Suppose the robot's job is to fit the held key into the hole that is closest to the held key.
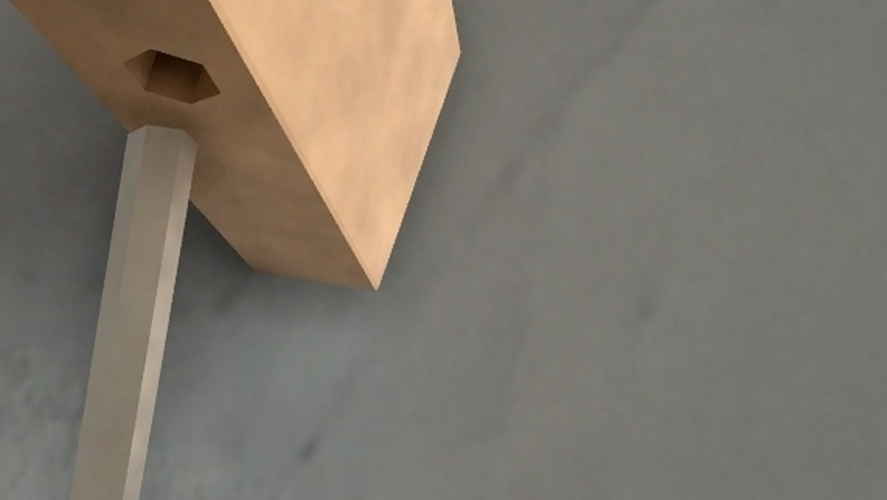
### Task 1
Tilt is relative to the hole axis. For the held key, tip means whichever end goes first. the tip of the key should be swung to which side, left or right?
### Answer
right
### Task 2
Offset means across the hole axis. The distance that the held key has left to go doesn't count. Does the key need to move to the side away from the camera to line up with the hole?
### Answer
No
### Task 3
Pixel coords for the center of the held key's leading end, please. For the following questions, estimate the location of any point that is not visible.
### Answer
[162, 138]
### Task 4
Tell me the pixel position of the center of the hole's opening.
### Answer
[171, 78]
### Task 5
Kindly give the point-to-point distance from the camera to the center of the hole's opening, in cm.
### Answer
8.4 cm
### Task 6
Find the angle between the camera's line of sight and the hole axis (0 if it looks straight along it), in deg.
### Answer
66°
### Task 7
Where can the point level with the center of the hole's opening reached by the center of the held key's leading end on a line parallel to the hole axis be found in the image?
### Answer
[168, 120]
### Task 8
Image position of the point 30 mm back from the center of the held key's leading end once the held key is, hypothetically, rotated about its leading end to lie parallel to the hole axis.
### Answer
[71, 419]
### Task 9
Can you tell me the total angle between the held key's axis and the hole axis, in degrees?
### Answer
9°
